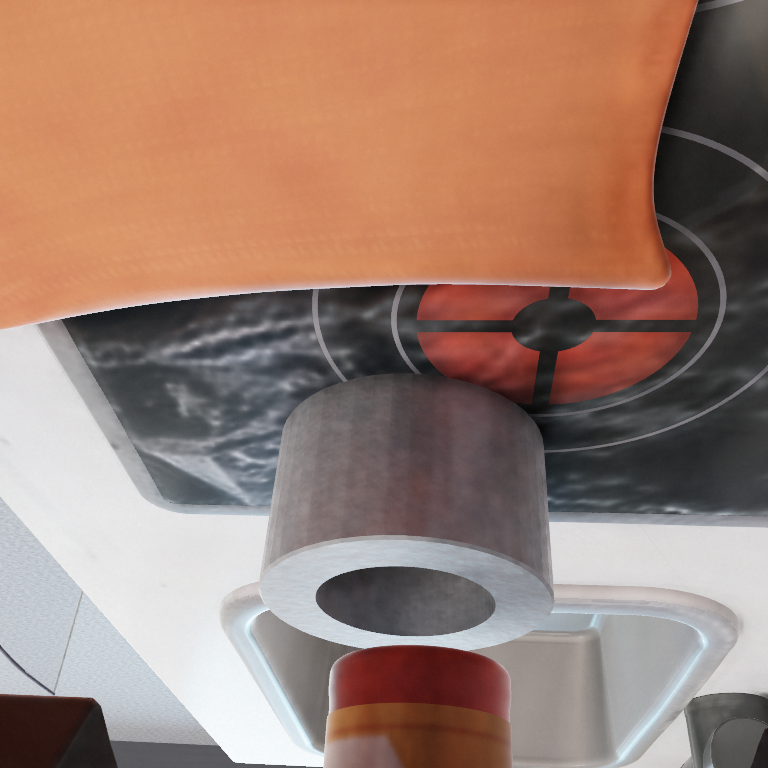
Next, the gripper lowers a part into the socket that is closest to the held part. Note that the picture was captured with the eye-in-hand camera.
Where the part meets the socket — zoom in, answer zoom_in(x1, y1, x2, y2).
zoom_in(200, 358, 610, 768)
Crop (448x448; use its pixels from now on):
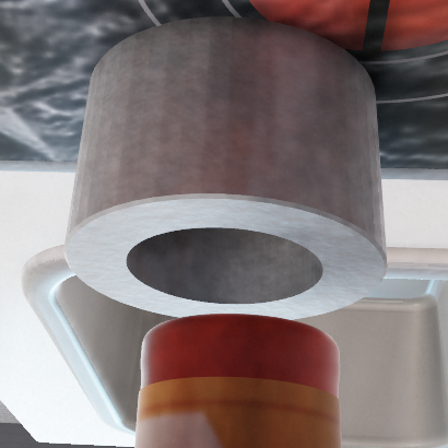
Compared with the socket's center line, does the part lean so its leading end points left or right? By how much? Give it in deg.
0°
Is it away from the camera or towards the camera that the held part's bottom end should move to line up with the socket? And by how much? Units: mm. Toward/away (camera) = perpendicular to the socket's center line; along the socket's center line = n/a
3.8 mm away
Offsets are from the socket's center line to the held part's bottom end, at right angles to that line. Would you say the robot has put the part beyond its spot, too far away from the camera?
No
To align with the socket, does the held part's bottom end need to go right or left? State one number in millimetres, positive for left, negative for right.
3.5
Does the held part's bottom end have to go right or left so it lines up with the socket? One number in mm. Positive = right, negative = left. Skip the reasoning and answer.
-3.5
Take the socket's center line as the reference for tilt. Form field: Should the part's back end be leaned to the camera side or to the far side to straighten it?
The back end should be leaned 3° to the camera side.
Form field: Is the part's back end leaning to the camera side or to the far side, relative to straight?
The back end leans 3° to the far side.
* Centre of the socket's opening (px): [224, 269]
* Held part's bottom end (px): [240, 336]
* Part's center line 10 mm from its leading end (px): [239, 397]
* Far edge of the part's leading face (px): [239, 361]
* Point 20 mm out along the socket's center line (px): [219, 379]
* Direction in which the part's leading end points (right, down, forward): [0.05, -0.83, 0.56]
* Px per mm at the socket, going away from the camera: 2.0
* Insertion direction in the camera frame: [0.06, -0.80, 0.60]
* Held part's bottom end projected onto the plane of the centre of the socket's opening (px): [242, 262]
